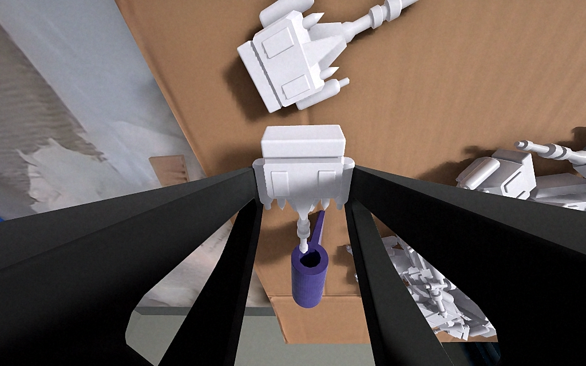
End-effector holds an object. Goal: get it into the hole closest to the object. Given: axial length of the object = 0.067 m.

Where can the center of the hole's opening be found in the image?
(309, 257)
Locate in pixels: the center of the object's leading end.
(303, 251)
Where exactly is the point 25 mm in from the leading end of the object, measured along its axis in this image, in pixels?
(303, 218)
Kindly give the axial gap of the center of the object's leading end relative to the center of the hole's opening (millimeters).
4.3
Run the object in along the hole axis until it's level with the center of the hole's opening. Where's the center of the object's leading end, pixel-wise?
(303, 256)
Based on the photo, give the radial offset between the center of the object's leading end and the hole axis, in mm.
3.4
